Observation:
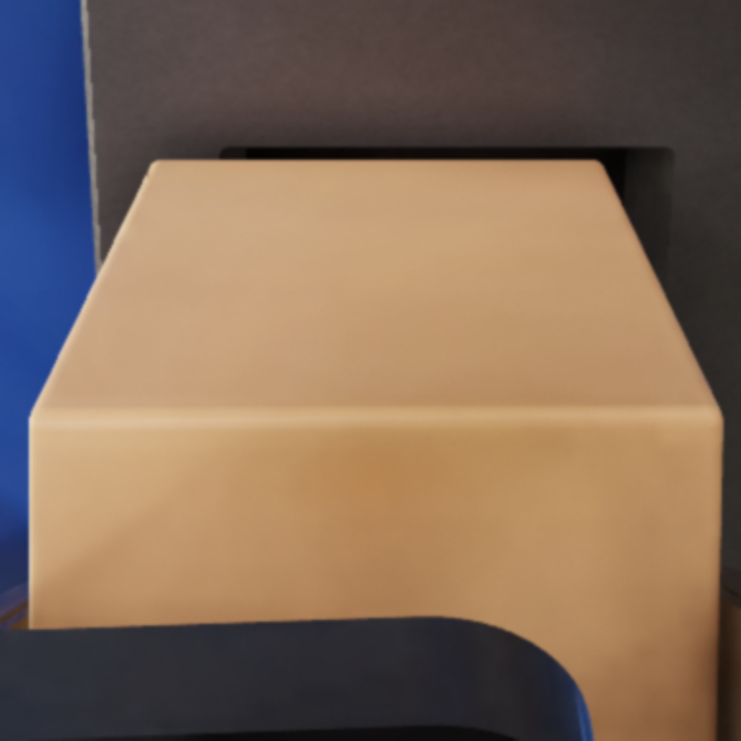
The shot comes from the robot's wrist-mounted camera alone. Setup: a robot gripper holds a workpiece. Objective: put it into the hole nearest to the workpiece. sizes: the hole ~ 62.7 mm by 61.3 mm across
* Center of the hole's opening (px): (444, 347)
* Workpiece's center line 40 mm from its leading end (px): (375, 594)
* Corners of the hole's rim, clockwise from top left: (219, 146), (675, 147), (649, 530), (230, 532)
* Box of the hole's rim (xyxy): [219, 146, 675, 532]
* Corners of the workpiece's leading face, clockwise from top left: (151, 157), (602, 157), (595, 602), (152, 605)
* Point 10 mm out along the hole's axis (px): (447, 399)
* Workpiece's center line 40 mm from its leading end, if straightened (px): (374, 665)
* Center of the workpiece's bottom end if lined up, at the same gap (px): (447, 404)
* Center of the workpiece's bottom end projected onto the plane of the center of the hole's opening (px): (376, 326)

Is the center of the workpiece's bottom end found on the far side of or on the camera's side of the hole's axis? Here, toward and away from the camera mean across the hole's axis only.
Camera's side

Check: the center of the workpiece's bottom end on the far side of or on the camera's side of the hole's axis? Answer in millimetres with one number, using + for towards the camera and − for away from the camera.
4

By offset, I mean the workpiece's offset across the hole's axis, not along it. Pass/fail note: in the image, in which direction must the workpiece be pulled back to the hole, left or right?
Right

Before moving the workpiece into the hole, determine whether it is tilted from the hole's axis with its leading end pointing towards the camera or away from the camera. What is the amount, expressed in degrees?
Away, 11°
